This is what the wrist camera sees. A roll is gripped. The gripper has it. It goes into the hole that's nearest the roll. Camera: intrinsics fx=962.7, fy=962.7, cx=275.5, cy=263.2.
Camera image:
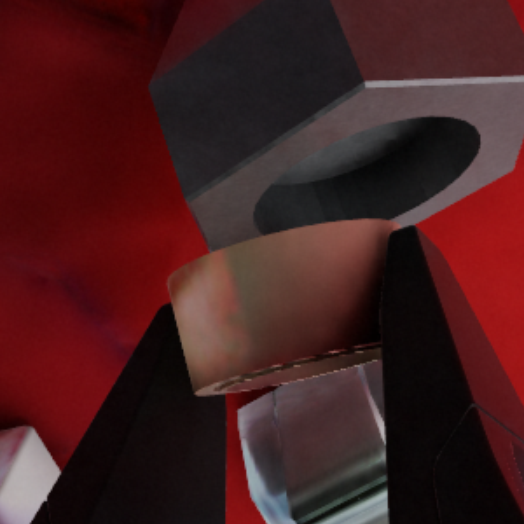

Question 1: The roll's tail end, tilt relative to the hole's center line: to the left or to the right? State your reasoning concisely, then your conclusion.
Leading end at (283, 253)
10 mm back along its center line: (300, 317)
If it were straight, that would be at (305, 313)
The difference has a component of 5.6 px to the left
At about 6.73 px/mm, that's 5.6 / 6.73 = 0.8 mm
Its tail end leans asin(0.8 / 10) = 5° that way, so its leading end points to the right
=> Left

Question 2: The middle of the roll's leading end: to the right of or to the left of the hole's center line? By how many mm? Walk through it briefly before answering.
Leading end at (283, 253), hole at (367, 184)
Gap along the axis ≈ 6.5 mm
Pushed straight in, it lands at (270, 216)
Its miss has a component of 101.9 px to the left
Scale that way ≈ 6.51 px/mm
Offset = 101.9 / 6.51 = 15.7 mm
=> 15.7 mm left

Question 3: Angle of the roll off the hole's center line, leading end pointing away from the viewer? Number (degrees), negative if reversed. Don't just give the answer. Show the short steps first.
If it were straight, the roll would be seen about 70° from end-on
It's seen about 77° from end-on
Its tail end leans 77 - 70 = 7° away from the viewer, so its leading end points toward the viewer
=> -7
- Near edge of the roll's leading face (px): (264, 227)
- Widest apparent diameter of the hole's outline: 241 px
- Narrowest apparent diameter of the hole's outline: 93 px
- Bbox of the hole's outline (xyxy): [253, 116, 480, 241]
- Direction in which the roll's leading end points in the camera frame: [-0.25, -0.94, 0.21]
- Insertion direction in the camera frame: [-0.31, -0.89, 0.34]
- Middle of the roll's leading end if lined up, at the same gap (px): (382, 221)
